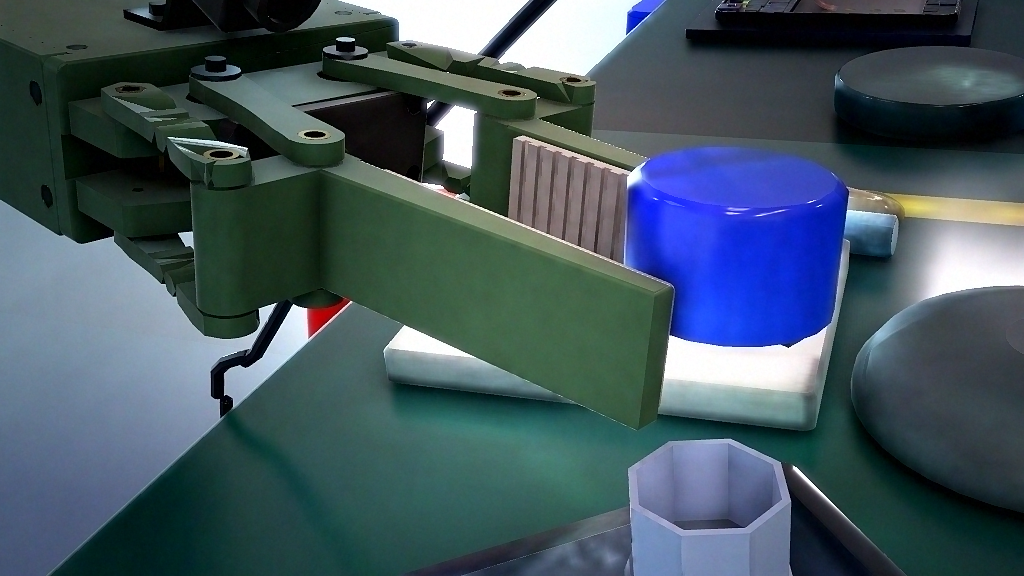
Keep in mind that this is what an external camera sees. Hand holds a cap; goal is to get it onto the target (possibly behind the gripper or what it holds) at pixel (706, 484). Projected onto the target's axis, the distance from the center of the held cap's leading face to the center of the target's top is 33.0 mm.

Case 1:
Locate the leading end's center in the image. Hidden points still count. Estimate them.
(726,300)

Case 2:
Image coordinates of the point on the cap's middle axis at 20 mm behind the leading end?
(736,184)

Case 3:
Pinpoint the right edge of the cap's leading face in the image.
(834,307)

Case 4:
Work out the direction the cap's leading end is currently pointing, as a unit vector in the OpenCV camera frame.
[0.00, 0.92, 0.40]

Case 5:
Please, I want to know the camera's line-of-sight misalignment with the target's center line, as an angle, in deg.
53°

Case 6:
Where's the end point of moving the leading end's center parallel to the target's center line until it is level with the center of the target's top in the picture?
(726,465)

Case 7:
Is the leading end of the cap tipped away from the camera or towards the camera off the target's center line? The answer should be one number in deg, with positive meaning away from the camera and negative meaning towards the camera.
-4

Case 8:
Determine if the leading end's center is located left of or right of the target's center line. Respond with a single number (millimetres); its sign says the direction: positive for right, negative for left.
3.5

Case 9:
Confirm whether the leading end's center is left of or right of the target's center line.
right

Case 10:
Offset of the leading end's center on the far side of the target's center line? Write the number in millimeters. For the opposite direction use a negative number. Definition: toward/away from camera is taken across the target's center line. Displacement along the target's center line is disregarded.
5.7

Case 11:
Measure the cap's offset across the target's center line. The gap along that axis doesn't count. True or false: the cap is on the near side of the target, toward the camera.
False

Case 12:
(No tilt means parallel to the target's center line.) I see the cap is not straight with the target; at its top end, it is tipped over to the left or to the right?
It is tipped to the right.

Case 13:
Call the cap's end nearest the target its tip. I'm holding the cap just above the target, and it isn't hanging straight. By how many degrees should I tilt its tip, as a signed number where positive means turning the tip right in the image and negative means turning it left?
4°

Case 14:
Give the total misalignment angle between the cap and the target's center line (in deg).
6°
